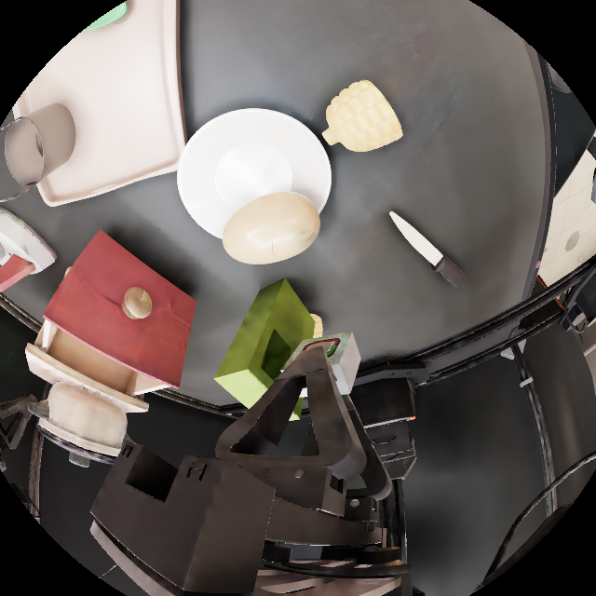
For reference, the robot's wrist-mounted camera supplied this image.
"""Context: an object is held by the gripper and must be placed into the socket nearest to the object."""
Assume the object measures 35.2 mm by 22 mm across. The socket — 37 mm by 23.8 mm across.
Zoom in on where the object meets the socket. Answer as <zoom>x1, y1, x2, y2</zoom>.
<zoom>220, 290, 370, 440</zoom>
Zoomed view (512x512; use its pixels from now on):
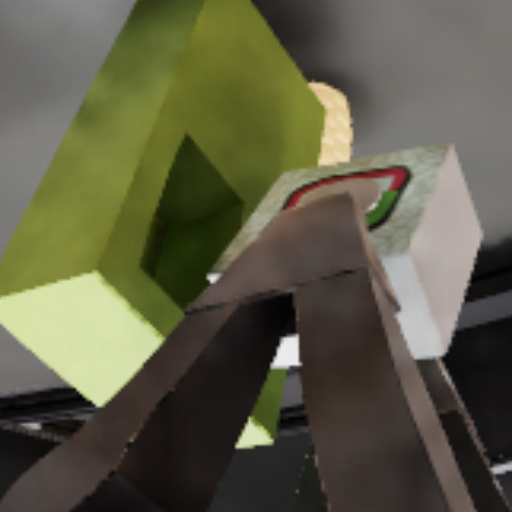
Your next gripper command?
Swing the object's tail end 9 degrees toward the top of the picture and 3 degrees further from the camera, pivoting on its leading end. Twist it 15 degrees anticlockwise, as seen from its tail end. Shift the object 10.2 mm toward the top of the picture. Then slide it straight in.
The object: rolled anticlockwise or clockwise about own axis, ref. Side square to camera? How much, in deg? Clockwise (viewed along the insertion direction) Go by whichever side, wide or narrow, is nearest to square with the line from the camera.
33 degrees anticlockwise
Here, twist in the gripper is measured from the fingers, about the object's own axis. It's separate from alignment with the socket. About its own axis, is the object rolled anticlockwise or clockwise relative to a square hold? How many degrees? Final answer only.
14 degrees clockwise
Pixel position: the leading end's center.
(267,265)
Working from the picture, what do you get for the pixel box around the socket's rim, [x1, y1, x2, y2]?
[136, 129, 246, 341]
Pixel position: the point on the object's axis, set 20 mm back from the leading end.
(364,254)
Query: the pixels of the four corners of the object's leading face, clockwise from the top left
(281,172), (317,256), (251,368), (203,276)
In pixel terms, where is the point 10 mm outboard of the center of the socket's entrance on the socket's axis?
(240,218)
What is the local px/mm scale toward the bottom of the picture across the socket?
5.1
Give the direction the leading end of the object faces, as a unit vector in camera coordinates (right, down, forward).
[-0.85, 0.23, 0.48]
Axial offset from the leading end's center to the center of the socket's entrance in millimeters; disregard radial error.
12.6 mm
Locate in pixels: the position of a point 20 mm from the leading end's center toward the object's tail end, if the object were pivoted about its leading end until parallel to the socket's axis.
(362,236)
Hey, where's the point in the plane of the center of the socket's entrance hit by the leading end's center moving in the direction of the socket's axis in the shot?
(213,281)
